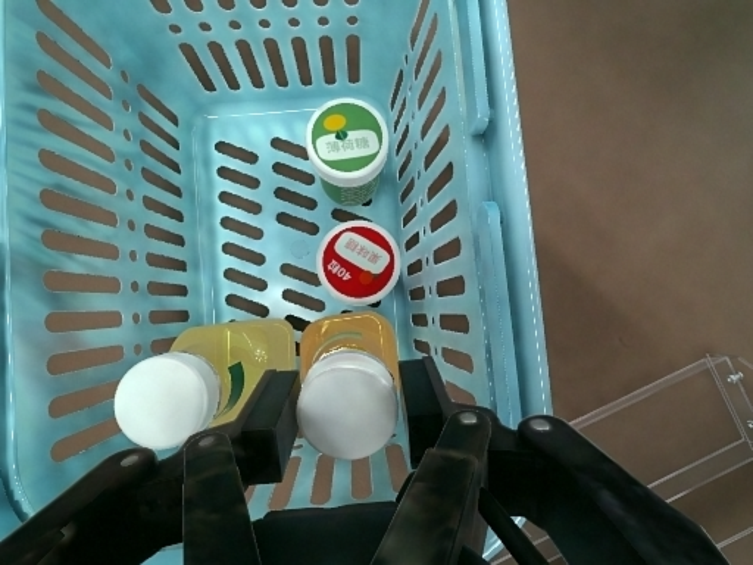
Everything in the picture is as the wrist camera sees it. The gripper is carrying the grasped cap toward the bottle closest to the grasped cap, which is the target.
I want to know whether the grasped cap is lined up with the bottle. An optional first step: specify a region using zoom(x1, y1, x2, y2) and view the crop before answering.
zoom(280, 300, 430, 450)
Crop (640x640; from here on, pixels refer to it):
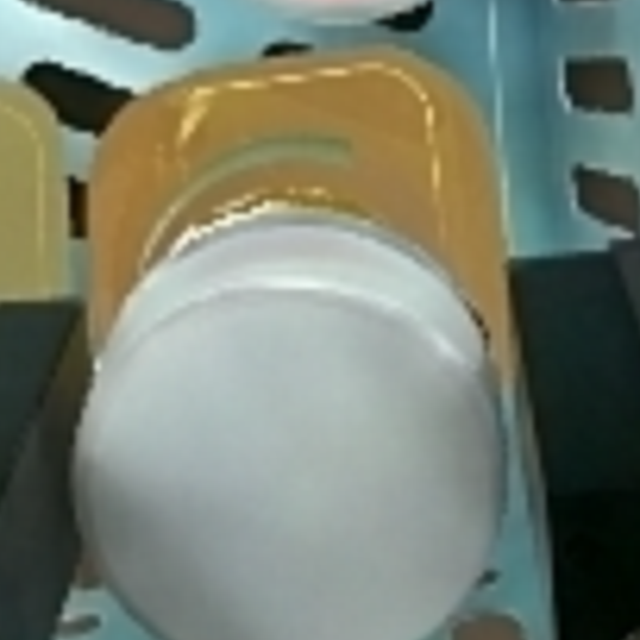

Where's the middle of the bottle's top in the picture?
(287, 366)

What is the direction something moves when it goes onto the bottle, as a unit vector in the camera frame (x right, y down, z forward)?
[-0.05, 0.06, 1.00]

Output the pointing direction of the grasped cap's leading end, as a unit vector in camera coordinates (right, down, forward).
[-0.02, -0.17, 0.98]

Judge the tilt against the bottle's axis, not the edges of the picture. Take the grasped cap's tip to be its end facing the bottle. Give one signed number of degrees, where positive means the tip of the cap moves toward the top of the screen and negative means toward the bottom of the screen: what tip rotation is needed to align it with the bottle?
-13.7

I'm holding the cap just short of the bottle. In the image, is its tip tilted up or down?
Up

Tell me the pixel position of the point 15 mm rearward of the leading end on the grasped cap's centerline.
(291, 479)

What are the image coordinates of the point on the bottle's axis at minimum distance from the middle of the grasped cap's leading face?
(285, 382)

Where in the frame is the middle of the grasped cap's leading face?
(299, 401)

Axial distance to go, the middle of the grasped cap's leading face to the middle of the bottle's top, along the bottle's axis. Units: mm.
Hard to tell from nearly end-on: probably 1 to 20 mm. A look from the side would settle it.

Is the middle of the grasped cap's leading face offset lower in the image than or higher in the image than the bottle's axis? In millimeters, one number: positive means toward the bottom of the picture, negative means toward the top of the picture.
1.8

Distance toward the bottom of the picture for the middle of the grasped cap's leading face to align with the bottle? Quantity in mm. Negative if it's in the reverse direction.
-1.8

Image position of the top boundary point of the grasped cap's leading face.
(297, 208)

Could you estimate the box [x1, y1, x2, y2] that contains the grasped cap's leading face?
[98, 210, 499, 584]

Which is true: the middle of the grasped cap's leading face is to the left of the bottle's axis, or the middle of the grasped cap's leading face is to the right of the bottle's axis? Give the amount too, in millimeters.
Right, 1.4 mm

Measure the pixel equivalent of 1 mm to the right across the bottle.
9.9

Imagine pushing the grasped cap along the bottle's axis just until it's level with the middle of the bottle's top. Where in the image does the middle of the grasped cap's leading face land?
(301, 385)
